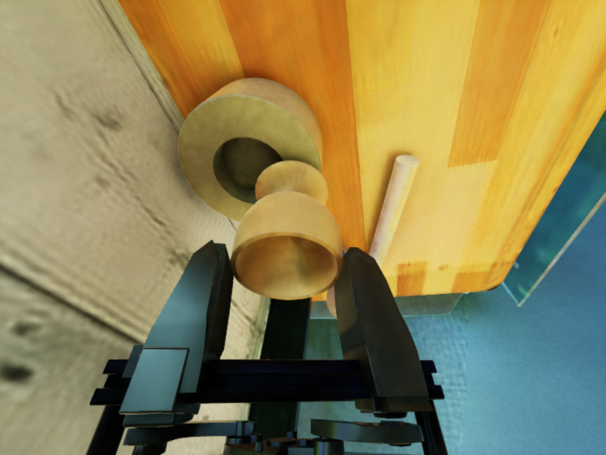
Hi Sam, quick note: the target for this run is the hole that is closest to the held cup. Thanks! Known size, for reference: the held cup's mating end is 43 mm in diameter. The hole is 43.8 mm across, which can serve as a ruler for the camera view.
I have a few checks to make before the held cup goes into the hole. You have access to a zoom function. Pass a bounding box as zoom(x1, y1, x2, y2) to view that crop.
zoom(150, 70, 400, 320)
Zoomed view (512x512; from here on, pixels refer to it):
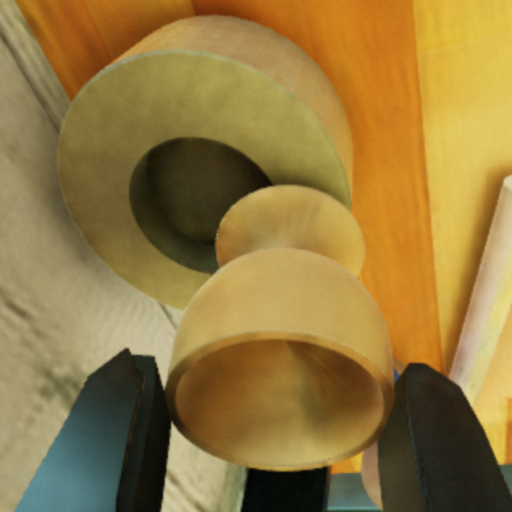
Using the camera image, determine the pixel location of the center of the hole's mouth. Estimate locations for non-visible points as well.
(206, 213)
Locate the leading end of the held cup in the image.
(290, 250)
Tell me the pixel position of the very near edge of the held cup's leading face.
(315, 186)
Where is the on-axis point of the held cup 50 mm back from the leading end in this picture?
(282, 383)
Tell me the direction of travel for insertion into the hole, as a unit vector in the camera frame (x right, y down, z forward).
[0.07, -0.68, 0.73]
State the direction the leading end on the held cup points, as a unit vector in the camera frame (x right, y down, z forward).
[0.00, -0.68, 0.73]
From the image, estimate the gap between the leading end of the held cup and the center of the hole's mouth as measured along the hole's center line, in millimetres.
2.9 mm
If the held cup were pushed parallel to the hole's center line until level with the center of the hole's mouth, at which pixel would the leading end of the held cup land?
(291, 244)
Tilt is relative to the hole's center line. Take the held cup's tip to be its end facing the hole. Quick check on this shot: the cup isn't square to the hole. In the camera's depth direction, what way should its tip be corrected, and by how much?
Toward the camera, 2°
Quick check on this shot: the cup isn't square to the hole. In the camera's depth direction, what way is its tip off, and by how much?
Away from the camera, 2°
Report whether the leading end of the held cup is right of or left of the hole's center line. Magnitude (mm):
right, 26.1 mm
